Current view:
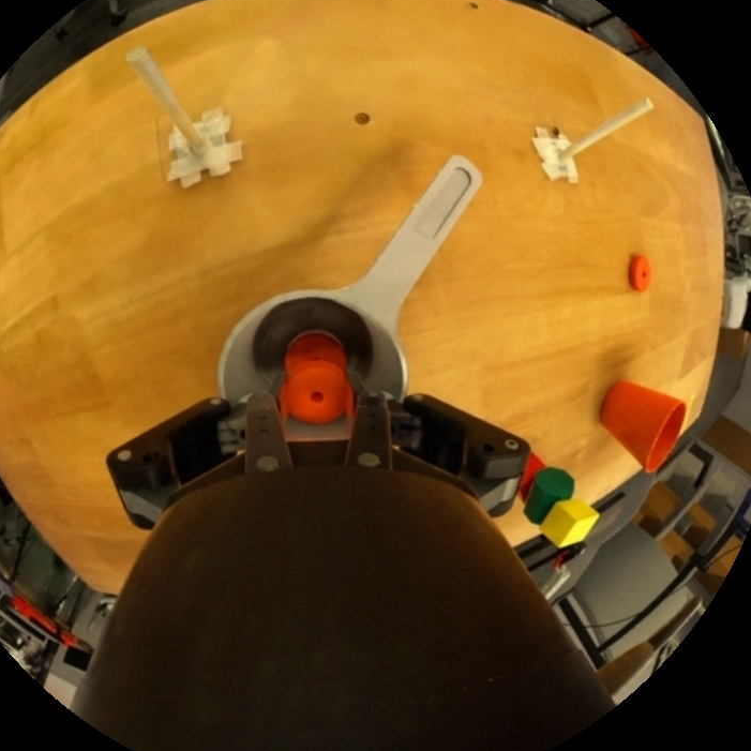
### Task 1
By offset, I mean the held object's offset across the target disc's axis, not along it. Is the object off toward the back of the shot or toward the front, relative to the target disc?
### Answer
Toward the back
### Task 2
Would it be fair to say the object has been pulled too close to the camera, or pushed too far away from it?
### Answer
pushed
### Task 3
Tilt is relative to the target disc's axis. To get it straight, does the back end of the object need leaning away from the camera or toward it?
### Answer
Toward the camera
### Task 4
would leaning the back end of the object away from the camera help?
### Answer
no
